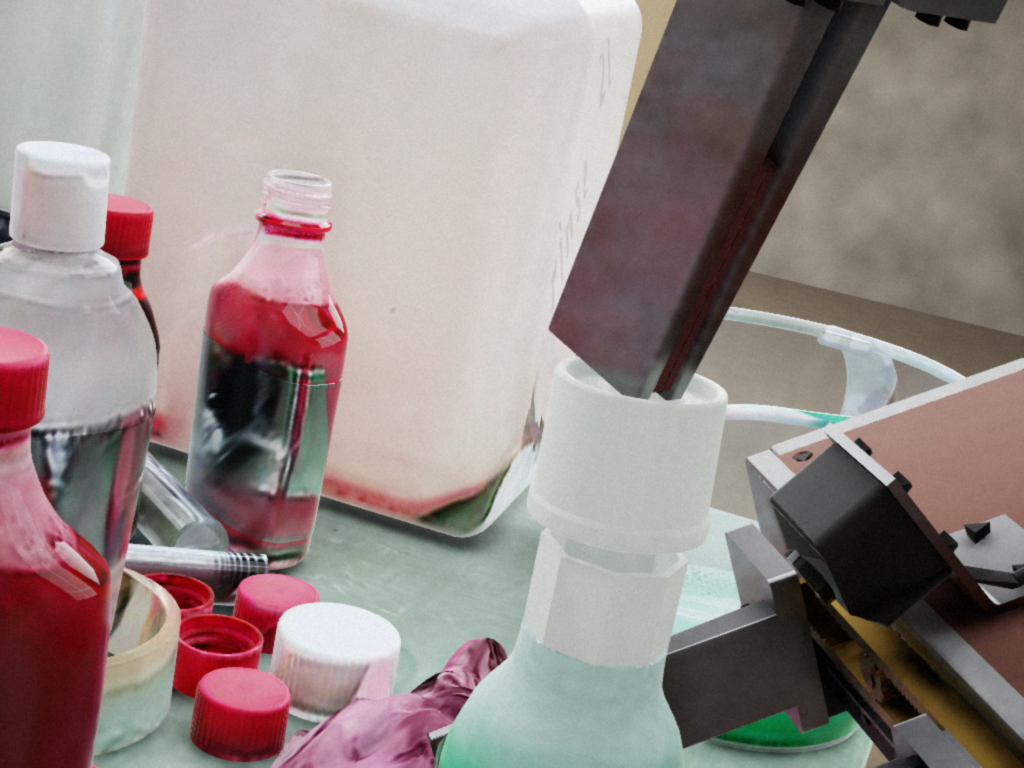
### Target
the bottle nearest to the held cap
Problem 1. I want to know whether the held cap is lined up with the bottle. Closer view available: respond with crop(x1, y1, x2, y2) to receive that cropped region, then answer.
crop(490, 350, 800, 660)
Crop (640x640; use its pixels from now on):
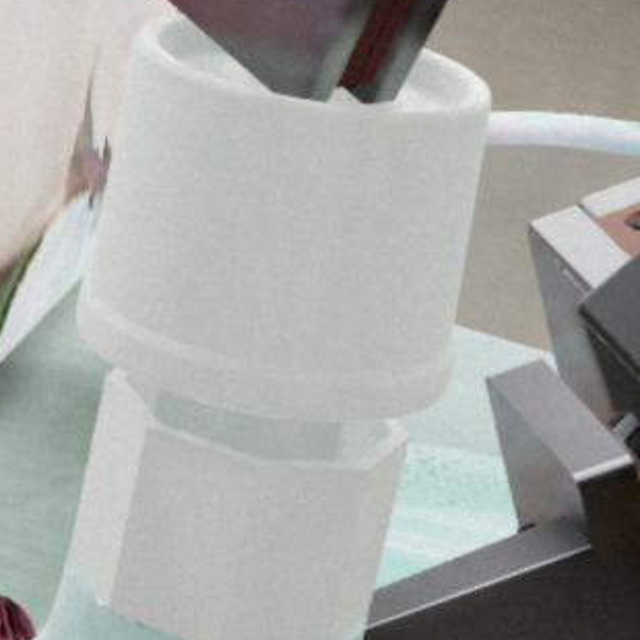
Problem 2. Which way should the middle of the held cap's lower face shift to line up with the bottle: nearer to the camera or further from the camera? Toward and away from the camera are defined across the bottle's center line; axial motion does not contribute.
Further
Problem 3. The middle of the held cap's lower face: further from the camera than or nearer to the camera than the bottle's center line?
Nearer
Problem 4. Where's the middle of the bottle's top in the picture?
(257, 404)
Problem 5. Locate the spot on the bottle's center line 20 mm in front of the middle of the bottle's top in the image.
(307, 183)
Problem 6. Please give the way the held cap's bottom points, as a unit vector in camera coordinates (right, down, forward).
[-0.15, 0.96, 0.25]
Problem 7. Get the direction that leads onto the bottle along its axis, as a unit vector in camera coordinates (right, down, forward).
[-0.19, 0.94, 0.30]
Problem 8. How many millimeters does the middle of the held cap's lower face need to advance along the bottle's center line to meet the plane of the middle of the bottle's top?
5.3 mm
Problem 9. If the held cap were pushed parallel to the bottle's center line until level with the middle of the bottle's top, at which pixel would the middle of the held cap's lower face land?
(247, 419)
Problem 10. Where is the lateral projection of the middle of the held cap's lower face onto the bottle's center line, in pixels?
(270, 347)
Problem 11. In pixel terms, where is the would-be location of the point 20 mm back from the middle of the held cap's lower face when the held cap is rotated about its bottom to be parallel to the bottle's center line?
(310, 135)
